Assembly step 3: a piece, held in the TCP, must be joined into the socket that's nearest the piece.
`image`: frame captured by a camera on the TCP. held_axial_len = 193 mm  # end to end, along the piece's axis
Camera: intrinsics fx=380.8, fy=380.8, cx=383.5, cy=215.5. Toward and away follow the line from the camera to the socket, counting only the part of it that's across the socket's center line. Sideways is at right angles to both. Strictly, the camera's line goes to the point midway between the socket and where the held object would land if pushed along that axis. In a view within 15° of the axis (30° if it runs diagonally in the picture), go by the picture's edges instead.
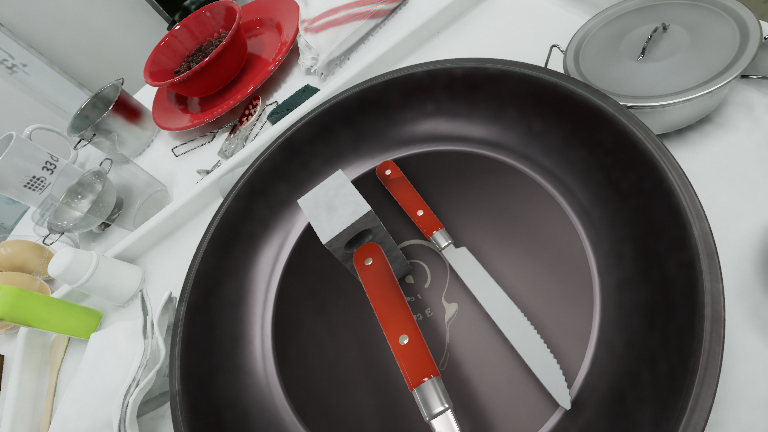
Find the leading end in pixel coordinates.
(363,246)

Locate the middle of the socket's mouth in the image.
(358,240)

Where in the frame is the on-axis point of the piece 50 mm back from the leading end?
(395,315)

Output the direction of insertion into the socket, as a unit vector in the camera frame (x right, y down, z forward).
[-0.49, -0.61, 0.63]

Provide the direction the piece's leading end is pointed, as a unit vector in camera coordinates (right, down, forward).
[-0.34, -0.60, 0.72]

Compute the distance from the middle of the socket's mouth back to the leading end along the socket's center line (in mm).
2.6 mm

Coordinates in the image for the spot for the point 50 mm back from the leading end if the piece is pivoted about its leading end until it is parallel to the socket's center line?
(410,313)

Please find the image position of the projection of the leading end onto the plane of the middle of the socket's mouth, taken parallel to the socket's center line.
(361,243)

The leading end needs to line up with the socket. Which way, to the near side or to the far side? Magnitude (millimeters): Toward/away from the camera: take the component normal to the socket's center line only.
near side, 3.8 mm

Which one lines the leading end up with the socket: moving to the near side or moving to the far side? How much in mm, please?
near side, 3.8 mm

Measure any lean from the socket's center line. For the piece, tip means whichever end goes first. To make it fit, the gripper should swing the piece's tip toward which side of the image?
Left

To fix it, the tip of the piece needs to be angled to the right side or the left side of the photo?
It needs to be angled to the left side.

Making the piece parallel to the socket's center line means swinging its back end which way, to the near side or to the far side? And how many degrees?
far side, 7°

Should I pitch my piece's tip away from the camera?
No.
